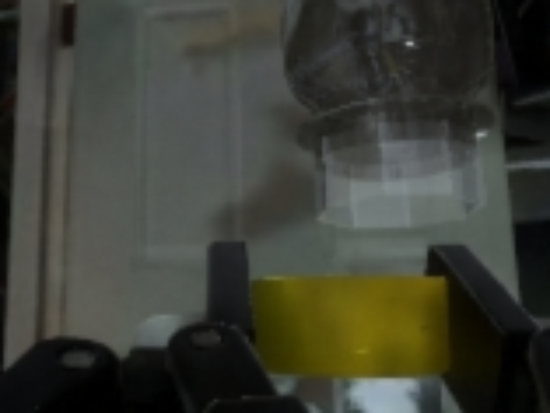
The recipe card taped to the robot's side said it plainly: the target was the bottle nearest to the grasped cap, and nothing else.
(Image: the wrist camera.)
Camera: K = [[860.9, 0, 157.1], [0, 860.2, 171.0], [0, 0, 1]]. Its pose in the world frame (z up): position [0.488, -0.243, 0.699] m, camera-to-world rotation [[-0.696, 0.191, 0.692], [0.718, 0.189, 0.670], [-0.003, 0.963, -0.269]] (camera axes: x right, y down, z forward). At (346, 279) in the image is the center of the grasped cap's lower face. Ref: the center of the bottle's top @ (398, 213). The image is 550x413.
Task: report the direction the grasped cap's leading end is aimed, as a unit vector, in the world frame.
[-0.07, -0.08, -0.99]
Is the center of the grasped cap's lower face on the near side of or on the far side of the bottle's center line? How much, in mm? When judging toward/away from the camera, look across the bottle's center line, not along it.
Can't tell exactly from this view: somewhere between 2.0 mm to the near side and 11.0 mm to the far side. I'd look again from closer, or from another side.
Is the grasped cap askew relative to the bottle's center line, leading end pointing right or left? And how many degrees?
right, 1°
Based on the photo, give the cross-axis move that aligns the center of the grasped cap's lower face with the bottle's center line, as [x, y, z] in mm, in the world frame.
[-10.6, 1.5, 0.0]
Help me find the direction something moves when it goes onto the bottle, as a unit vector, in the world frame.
[0.00, 0.00, -1.00]
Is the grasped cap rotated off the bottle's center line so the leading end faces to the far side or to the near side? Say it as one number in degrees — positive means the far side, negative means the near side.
-6
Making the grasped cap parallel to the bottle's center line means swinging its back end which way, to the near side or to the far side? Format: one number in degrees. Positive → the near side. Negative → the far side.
+6
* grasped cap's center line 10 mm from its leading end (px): (348, 336)
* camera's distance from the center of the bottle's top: 15.8 cm
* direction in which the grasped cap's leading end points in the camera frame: [0.00, -0.99, 0.16]
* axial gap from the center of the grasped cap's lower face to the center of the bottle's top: 10.7 mm
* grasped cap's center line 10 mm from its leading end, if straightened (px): (349, 335)
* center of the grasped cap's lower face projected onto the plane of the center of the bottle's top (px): (342, 221)
